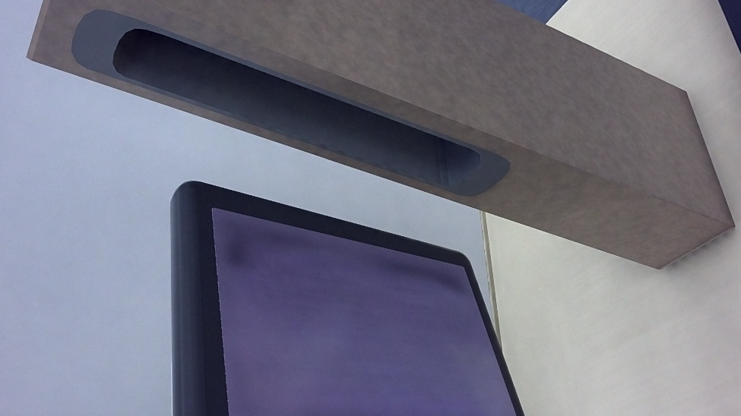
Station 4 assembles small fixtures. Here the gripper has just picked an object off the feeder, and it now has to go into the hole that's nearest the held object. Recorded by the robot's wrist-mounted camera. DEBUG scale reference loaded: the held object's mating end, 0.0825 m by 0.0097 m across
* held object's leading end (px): [331, 225]
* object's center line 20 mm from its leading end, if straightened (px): [331, 296]
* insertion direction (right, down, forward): [-0.02, -0.81, 0.58]
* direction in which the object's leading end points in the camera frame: [-0.17, -0.72, 0.68]
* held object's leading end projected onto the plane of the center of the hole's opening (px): [331, 193]
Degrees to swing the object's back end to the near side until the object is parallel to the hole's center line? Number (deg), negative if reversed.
-8
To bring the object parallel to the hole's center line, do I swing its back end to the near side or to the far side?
far side
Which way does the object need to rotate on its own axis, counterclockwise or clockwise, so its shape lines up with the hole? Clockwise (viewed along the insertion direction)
counterclockwise
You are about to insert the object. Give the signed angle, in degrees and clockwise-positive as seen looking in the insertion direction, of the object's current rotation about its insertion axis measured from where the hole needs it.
+2°
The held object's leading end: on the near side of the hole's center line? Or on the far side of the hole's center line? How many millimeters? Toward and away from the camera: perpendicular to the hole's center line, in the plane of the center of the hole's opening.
29.3 mm to the far side
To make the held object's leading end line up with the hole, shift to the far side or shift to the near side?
near side
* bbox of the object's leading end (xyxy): [170, 172, 466, 267]
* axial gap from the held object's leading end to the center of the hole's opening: 9.7 mm
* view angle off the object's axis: 49°
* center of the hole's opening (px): [312, 116]
